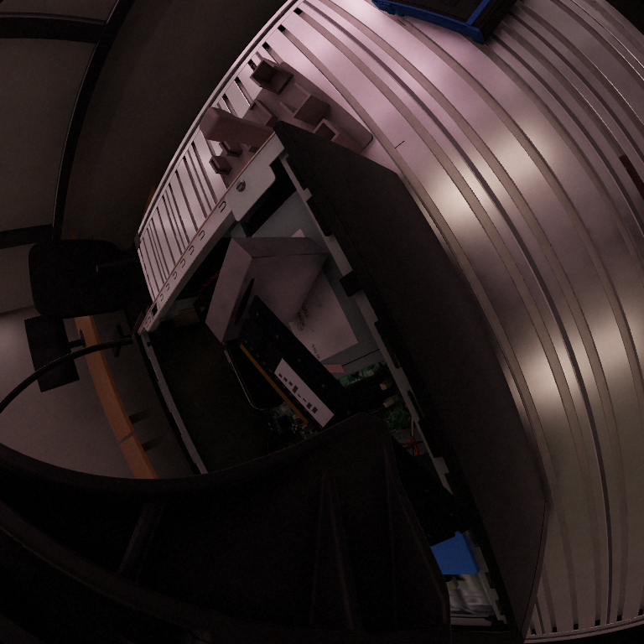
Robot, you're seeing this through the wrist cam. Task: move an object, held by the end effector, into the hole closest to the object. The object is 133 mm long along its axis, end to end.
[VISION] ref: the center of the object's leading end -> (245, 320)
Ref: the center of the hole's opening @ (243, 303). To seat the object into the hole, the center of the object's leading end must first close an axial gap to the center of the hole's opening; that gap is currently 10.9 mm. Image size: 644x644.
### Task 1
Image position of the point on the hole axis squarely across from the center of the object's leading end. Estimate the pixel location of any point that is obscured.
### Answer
(256, 317)
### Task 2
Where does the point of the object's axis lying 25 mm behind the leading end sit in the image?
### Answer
(278, 357)
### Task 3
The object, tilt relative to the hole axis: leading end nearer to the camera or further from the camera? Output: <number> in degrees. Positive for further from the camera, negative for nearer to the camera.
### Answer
0
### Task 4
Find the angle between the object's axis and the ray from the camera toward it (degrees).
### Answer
60
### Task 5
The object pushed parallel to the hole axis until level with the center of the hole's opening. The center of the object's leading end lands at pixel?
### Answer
(233, 305)
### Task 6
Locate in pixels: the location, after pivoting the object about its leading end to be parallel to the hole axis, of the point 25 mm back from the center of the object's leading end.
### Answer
(278, 356)
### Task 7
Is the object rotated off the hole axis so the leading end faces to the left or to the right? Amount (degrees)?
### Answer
0°
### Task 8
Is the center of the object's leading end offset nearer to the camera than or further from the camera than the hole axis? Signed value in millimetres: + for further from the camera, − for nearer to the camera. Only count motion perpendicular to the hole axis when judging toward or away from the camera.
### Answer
-4.8
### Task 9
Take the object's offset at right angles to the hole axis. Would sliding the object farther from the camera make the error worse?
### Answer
No
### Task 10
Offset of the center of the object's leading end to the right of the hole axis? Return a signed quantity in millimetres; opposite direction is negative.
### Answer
-4.6
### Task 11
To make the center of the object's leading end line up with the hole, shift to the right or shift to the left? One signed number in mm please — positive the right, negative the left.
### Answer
4.6
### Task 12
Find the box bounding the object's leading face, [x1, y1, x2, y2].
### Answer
[235, 295, 256, 342]
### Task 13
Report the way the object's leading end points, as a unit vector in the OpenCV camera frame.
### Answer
[-0.67, -0.66, 0.35]
